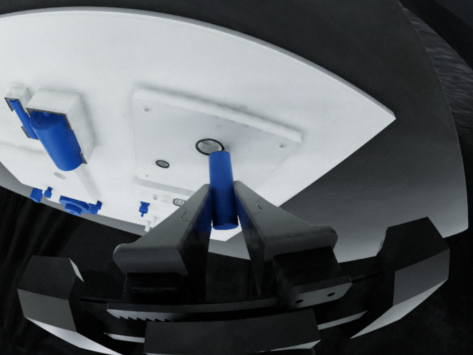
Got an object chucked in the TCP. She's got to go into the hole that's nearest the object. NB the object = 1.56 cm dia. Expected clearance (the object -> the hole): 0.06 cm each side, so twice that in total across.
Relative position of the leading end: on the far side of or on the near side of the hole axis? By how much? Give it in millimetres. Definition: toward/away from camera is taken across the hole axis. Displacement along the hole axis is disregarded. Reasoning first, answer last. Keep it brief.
Leading end at (219, 156), hole at (209, 147)
Gap along the axis ≈ 7.0 mm
Pushed straight in, it lands at (220, 148)
Its miss has a component of 1.4 px to the near side
Scale that way ≈ 0.84 px/mm
Offset = 1.4 / 0.84 = 1.7 mm
Answer: near side, 1.7 mm

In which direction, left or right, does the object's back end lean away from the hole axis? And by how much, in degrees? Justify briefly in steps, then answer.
Leading end at (219, 156)
30 mm back along its center line: (223, 197)
If it were straight, that would be at (213, 196)
The difference has a component of 9.4 px right
At about 1.61 px/mm, that's 9.4 / 1.61 = 5.8 mm
Its back end leans asin(5.8 / 30) = 11° that way, so its leading end points left
Answer: right, 11 degrees

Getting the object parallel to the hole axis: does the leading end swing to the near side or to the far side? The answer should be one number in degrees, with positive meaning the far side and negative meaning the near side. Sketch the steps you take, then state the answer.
If it were straight, the object would be seen about 56° from end-on
It's seen about 59° from end-on
Its back end leans 59 - 56 = 3° to the far side, so its leading end points to the near side
Answer: 3
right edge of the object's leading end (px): (230, 156)
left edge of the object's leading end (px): (208, 156)
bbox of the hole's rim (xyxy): [197, 140, 221, 154]
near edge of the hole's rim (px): (210, 140)
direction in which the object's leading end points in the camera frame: [-0.09, -0.92, 0.38]
